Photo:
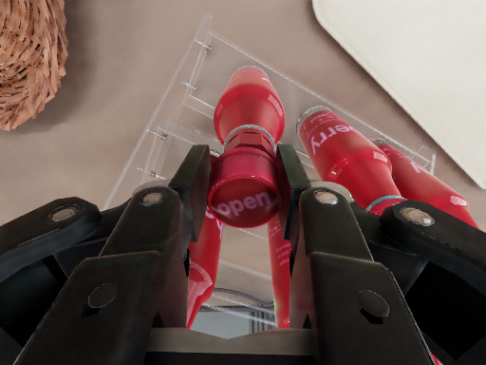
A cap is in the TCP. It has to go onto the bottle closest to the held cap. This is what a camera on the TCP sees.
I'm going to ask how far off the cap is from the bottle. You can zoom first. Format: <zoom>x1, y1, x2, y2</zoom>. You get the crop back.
<zoom>180, 120, 300, 240</zoom>
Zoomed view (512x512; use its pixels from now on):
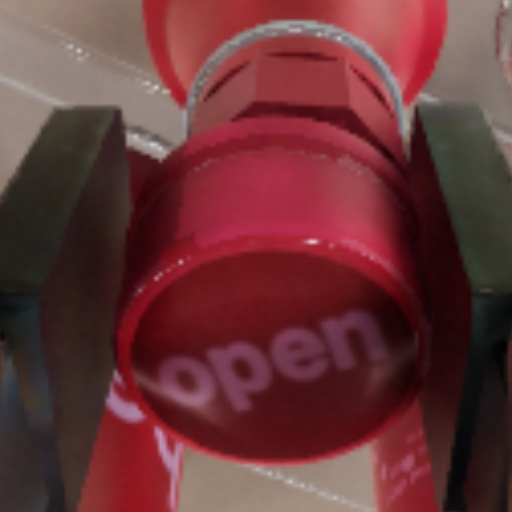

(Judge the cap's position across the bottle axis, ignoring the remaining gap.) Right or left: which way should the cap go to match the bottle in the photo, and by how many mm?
Right, 1.8 mm

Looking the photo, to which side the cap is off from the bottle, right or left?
Left

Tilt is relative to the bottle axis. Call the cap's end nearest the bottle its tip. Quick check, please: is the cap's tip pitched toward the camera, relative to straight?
Yes

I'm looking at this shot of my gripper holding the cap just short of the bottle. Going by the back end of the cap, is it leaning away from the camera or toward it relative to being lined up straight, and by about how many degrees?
Away from the camera, 4°

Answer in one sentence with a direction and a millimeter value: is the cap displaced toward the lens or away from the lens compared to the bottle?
It is displaced 2.7 mm away from the lens.

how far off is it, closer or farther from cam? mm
farther, 2.7 mm
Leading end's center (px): (274, 246)
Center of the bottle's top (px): (293, 206)
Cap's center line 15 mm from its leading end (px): (273, 346)
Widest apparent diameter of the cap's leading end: 292 px
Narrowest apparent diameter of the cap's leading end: 237 px
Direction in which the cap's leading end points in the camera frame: [0.01, -0.60, 0.80]
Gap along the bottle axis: 3.3 mm
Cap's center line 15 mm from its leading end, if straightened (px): (271, 337)
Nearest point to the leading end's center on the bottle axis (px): (293, 223)
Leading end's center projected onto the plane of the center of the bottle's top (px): (275, 229)
